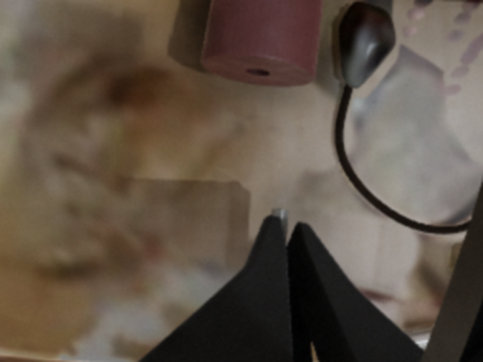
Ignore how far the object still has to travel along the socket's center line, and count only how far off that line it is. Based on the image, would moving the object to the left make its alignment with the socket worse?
No

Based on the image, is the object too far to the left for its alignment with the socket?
No

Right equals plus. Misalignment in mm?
9.7 mm

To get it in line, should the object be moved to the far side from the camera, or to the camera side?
To the camera side, 7.2 mm.

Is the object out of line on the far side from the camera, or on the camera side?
On the far side from the camera, 7.2 mm.
